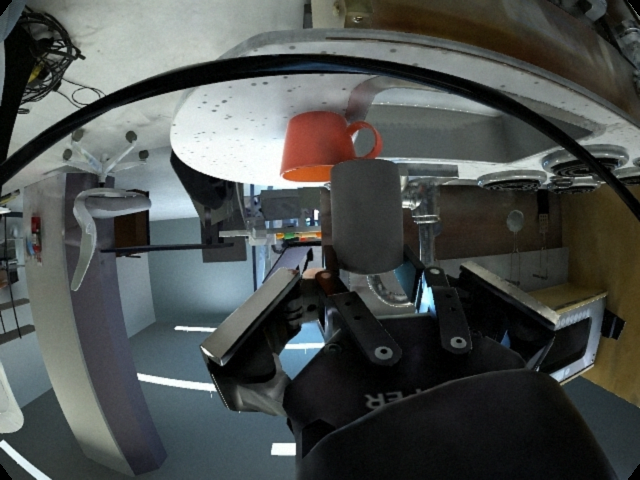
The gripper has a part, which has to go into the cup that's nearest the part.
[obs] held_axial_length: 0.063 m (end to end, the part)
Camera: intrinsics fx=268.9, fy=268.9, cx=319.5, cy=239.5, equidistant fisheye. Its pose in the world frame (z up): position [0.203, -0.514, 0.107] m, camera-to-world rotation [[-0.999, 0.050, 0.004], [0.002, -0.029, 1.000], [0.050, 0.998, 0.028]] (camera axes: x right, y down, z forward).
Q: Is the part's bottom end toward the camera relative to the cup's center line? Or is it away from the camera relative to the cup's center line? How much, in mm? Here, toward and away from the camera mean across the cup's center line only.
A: Hard to tell from this view: probably between 31.0 mm toward and 17.0 mm toward. A closer look or another angle would help.
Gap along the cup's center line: 3.4 mm
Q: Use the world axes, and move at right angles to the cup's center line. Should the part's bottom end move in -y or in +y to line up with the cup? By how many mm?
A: Unclear from this view: somewhere between 23.0 mm +y and 38.0 mm +y. I'd look again from closer, or from another side.
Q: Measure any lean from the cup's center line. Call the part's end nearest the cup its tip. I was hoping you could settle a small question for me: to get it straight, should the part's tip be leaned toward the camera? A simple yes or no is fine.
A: Yes
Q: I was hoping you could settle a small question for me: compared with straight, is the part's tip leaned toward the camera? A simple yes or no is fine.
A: No
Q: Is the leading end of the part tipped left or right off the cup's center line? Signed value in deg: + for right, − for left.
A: 1
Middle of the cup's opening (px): [319, 175]
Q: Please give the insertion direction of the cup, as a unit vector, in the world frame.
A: [0.00, 0.00, -1.00]
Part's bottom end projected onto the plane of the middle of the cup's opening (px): [364, 163]
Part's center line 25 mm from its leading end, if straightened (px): [367, 209]
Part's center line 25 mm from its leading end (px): [366, 208]
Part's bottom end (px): [364, 169]
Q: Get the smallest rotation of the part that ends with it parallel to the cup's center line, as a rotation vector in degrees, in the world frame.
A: [-3, -1, 0]
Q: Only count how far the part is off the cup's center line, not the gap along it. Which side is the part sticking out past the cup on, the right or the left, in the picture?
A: right
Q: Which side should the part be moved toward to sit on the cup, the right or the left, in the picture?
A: left
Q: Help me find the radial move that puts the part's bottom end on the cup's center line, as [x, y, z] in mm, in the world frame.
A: [27.5, 29.6, 0.0]
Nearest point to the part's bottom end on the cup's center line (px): [320, 179]
